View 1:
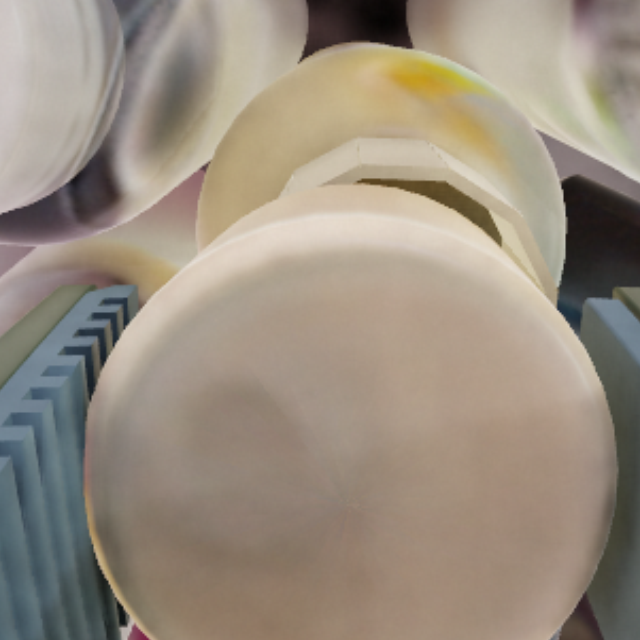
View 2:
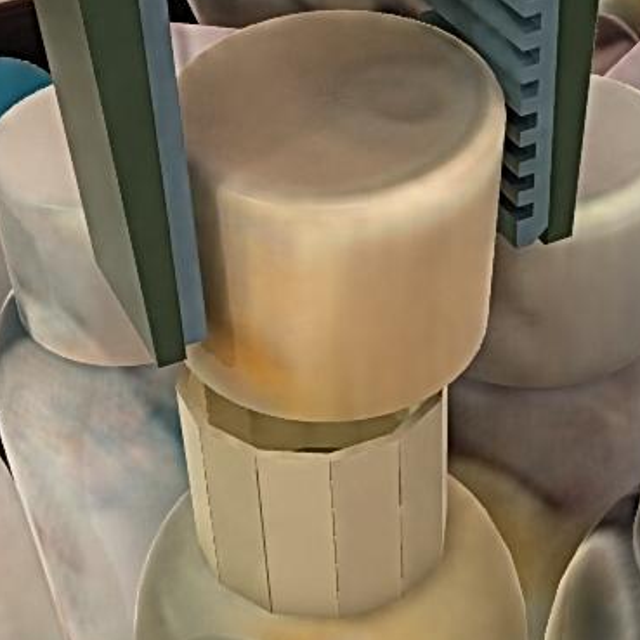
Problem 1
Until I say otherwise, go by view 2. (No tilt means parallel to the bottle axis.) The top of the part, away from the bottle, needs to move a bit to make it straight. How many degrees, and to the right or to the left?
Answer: 2.2° to the left
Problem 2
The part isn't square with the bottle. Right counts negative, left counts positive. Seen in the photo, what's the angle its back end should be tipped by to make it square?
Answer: 2.2°
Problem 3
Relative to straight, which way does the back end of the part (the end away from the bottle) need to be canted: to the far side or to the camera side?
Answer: Far side
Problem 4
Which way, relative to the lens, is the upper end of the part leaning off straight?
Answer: Toward the lens
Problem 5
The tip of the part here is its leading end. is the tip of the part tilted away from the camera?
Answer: yes
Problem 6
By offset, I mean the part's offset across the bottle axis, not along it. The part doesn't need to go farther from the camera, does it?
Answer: No, it doesn't.
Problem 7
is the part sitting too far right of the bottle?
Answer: yes
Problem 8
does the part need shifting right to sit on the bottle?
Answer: no
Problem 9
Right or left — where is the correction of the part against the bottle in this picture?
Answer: Left
